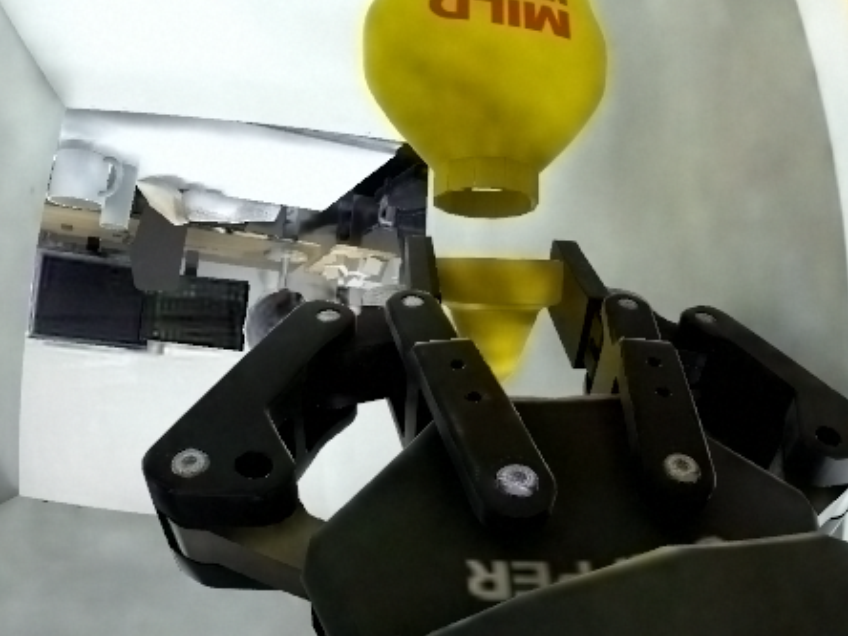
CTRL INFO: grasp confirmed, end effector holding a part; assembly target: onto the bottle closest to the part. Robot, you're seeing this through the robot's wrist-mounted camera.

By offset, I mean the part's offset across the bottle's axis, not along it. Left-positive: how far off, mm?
-3.3 mm
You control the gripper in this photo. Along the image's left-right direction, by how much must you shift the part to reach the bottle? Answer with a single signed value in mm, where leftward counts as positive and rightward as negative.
+3.3 mm
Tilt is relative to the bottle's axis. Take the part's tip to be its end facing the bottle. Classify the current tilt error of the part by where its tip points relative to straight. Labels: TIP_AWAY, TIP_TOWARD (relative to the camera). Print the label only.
TIP_TOWARD
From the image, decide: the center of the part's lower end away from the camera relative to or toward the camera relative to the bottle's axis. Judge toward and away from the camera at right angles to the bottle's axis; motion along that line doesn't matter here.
toward
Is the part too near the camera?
Yes
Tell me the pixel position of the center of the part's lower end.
(495, 259)
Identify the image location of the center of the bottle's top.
(485, 204)
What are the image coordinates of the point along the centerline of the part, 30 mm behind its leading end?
(492, 364)
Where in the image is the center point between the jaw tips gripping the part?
(488, 266)
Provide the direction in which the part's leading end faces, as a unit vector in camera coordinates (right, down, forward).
[0.03, -1.00, -0.01]
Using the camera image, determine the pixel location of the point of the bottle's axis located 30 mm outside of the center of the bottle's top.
(483, 302)
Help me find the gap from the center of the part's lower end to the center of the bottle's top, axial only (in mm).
18.6 mm
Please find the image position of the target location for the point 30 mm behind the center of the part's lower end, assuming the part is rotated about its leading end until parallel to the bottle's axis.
(492, 366)
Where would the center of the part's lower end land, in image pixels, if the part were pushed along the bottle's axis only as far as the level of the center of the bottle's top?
(496, 196)
